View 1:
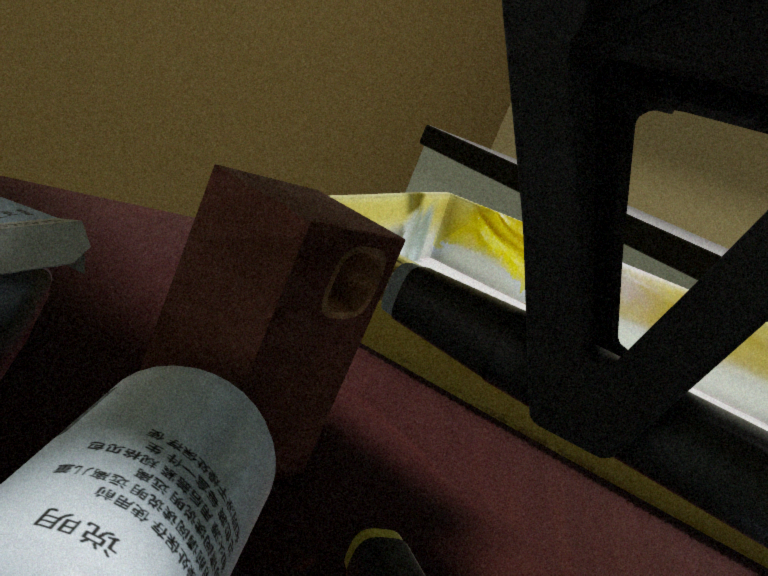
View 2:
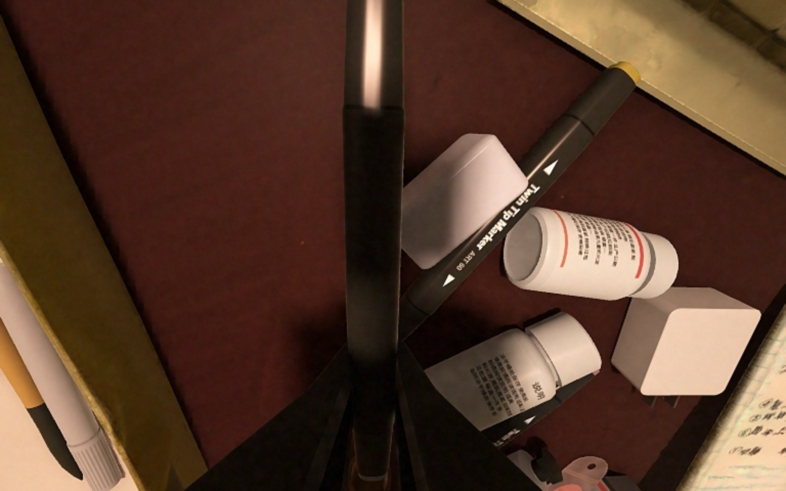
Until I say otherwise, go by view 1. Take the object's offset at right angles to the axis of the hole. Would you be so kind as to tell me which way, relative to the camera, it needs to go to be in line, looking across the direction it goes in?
Away from the camera
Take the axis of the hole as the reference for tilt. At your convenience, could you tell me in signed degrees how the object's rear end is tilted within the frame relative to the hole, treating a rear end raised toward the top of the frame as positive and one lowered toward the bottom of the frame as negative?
+3°
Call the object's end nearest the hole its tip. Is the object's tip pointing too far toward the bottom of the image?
Yes
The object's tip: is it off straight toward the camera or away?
Toward, by 5°.
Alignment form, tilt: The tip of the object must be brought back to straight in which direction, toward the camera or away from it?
The tip must be brought back 5° away from the camera.
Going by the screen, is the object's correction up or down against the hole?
The correction is down on the screen.
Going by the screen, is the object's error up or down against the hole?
The error is up on the screen.
